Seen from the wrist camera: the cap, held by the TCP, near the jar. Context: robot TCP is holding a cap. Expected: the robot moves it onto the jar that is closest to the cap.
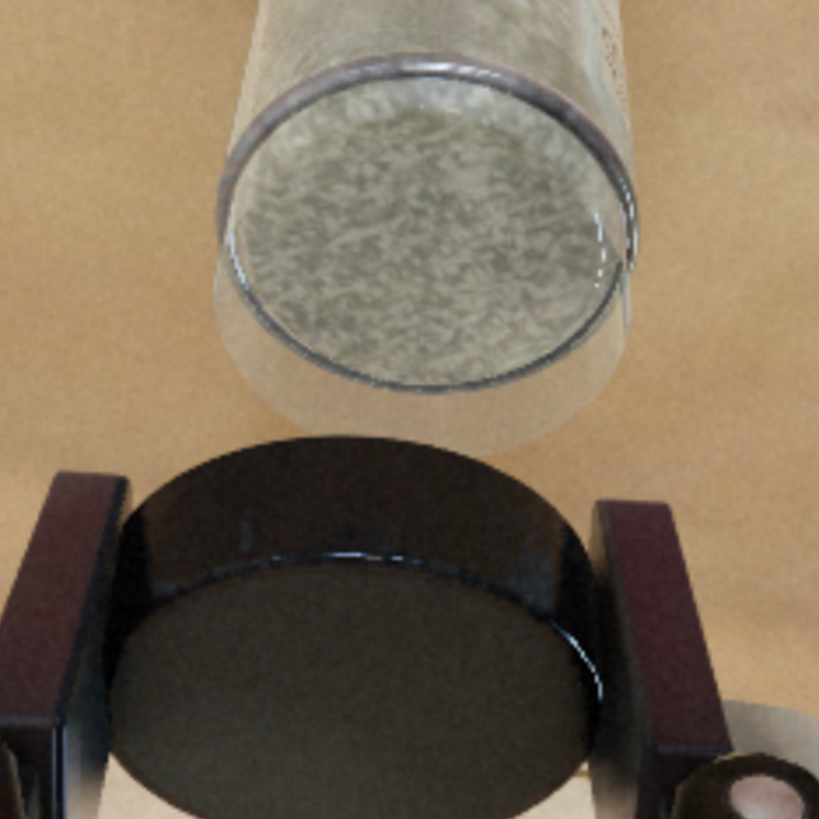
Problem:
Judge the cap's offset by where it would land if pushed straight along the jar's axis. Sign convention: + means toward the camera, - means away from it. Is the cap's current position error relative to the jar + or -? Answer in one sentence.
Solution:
The error is -.
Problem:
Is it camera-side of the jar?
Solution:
No.
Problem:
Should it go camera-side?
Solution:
Yes.
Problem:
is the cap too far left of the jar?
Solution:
yes
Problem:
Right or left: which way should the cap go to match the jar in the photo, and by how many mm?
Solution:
Right, 5 mm
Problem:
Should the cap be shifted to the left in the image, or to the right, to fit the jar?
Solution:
It should be shifted to the right.
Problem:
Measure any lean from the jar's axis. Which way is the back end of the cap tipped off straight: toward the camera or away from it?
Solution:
The back end is tipped away from the camera.
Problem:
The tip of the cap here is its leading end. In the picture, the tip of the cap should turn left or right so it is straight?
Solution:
right
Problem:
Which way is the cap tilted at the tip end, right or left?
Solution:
Left
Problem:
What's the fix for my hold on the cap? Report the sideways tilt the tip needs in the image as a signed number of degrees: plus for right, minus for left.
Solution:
3°
